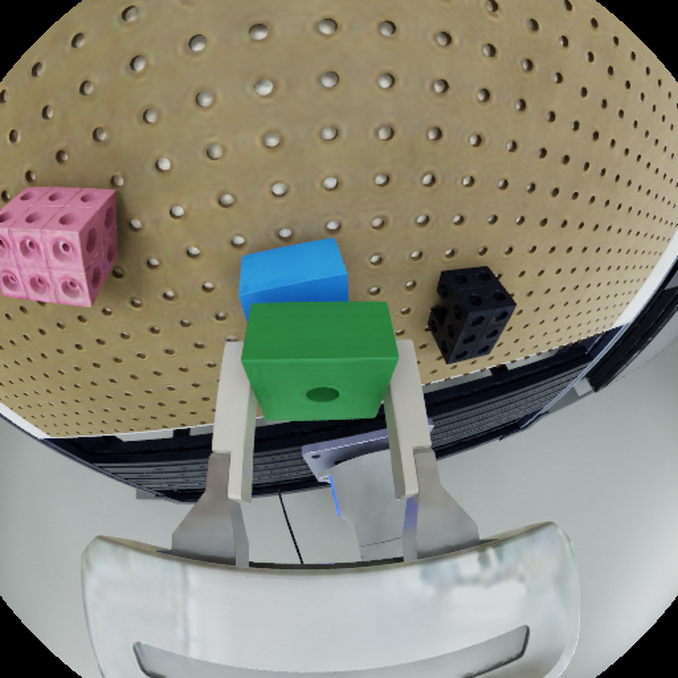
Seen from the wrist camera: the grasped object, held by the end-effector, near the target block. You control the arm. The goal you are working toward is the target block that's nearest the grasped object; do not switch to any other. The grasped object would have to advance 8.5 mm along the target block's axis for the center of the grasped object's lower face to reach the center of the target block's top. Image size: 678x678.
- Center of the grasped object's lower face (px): (319, 342)
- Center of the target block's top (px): (298, 328)
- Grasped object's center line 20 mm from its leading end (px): (320, 375)
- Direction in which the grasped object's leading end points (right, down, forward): [-0.05, -0.79, 0.61]
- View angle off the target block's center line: 49°
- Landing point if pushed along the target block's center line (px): (316, 330)
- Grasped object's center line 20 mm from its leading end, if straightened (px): (325, 375)

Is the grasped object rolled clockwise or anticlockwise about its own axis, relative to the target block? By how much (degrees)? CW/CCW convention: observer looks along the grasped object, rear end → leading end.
5° clockwise

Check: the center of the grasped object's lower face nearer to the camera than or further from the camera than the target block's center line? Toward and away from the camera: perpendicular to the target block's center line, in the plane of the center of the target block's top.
Further

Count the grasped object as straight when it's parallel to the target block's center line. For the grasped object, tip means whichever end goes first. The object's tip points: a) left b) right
b
